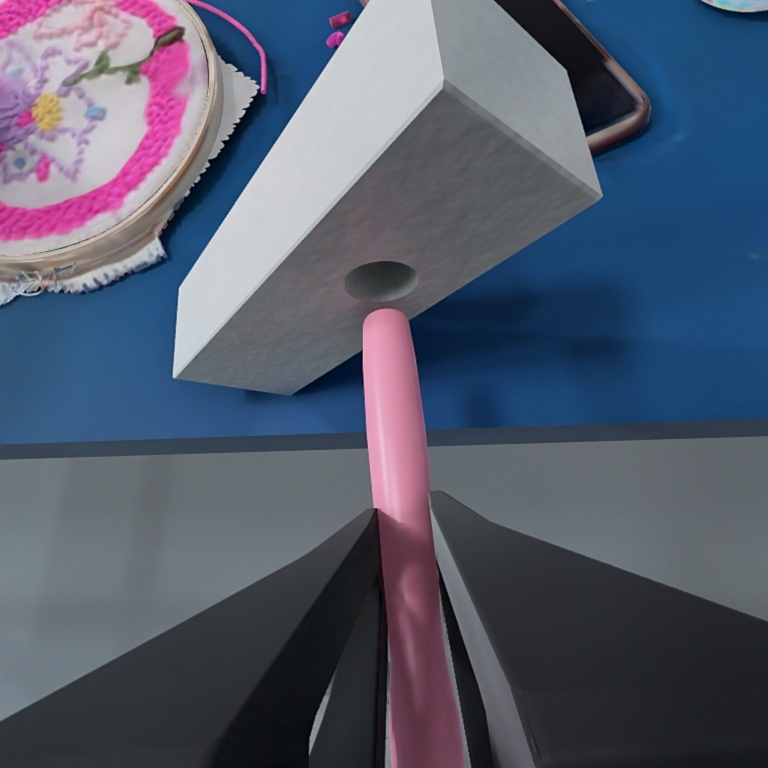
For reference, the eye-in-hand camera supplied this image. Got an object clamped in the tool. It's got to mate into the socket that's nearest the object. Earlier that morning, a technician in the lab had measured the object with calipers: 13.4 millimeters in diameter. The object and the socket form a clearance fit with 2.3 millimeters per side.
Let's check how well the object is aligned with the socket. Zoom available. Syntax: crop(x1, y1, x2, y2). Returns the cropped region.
crop(190, 210, 520, 540)
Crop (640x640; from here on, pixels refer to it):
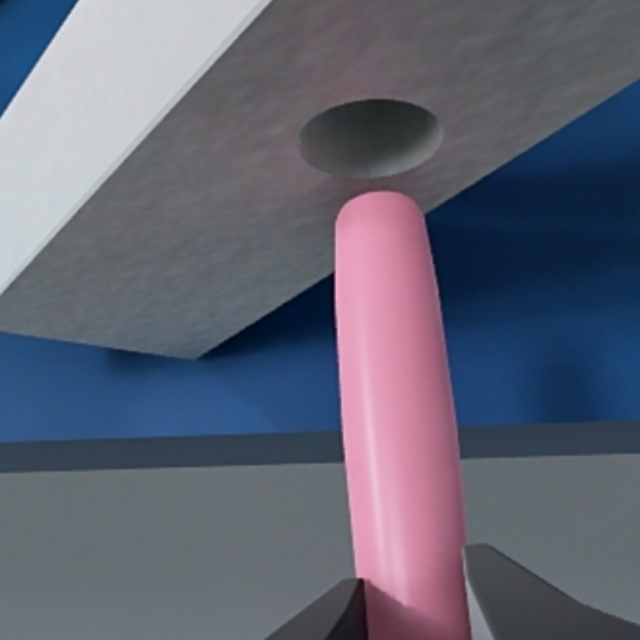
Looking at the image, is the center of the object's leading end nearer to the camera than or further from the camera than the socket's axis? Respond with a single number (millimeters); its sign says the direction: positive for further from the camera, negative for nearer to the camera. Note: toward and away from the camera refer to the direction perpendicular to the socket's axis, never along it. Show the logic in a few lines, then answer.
Leading end at (378, 213), socket at (370, 141)
Gap along the axis ≈ 4.1 mm
Pushed straight in, it lands at (376, 186)
Its miss has a component of 45.0 px further from the camera
Scale that way ≈ 3.97 px/mm
Offset = 45.0 / 3.97 = 11.3 mm
So: 11.3
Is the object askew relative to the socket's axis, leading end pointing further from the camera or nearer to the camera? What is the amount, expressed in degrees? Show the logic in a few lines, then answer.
If it were straight, the object would be seen about 63° from end-on
It's seen about 58° from end-on
Its back end leans 63 - 58 = 5° nearer to the camera, so its leading end points further from the camera
So: Further, 5°
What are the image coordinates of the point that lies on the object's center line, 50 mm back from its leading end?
(416, 598)
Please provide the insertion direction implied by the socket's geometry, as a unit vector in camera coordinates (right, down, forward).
[-0.08, -0.94, 0.34]
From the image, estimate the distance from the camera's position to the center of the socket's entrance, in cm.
11.7 cm
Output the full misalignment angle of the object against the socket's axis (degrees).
5°
